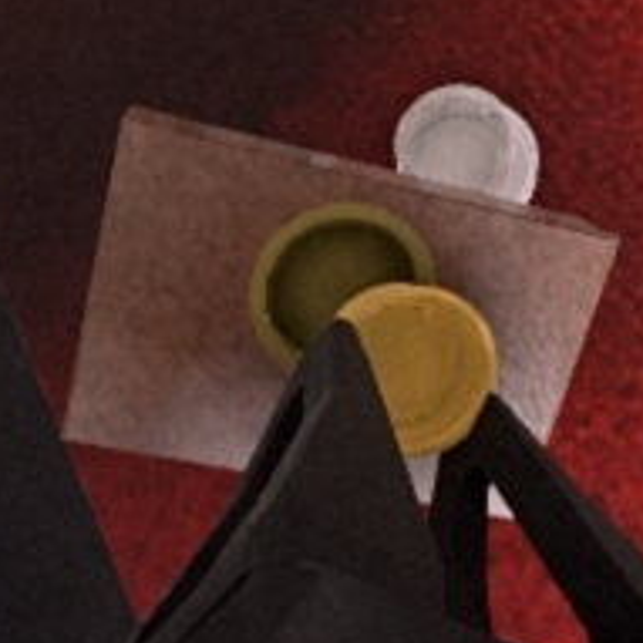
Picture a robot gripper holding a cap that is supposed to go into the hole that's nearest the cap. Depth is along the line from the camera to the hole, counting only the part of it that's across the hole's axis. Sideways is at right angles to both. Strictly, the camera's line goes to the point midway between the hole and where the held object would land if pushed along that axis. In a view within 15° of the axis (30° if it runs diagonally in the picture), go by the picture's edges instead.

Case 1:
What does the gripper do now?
Tilt the cap's rear end 10° to the left and 4° away from the viewer, pivoting on its leading end. Shift the cap 3 mm to the left and 11 mm toward the viewer. Then guide it straight in.
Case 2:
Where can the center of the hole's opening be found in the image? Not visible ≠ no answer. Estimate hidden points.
[344, 297]
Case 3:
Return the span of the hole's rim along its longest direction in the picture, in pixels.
160
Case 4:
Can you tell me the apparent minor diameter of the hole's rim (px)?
151
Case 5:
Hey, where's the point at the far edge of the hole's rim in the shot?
[378, 362]
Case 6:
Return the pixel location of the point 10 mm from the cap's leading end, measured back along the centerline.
[409, 370]
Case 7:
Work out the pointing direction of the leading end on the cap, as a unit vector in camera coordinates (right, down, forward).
[-0.25, -0.19, 0.95]
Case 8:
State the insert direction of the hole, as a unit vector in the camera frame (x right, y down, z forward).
[-0.13, -0.32, 0.94]
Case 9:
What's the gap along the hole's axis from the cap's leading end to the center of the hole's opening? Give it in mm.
13 mm
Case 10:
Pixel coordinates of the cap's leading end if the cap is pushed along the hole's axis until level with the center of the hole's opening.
[381, 337]
